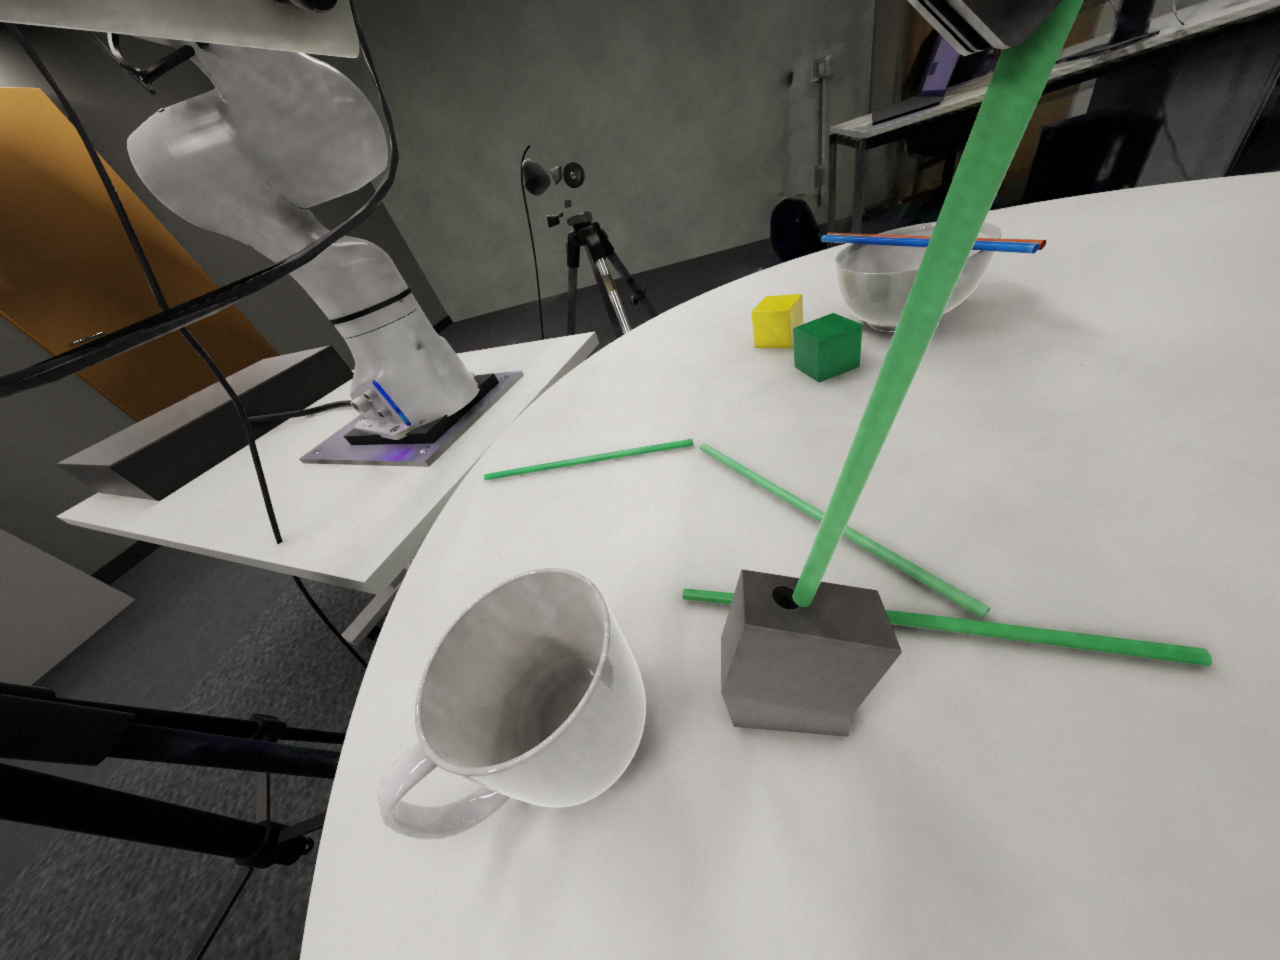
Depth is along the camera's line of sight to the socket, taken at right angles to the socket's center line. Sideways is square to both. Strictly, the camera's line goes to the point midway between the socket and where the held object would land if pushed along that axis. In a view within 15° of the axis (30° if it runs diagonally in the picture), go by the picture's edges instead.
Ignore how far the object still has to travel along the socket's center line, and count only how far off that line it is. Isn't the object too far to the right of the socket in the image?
Yes
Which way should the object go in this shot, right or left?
It should go left.
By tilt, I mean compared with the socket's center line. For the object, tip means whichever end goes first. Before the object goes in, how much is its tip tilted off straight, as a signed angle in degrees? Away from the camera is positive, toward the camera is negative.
+8°
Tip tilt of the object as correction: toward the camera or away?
As correction, the tip should be tilted 8° toward the camera.
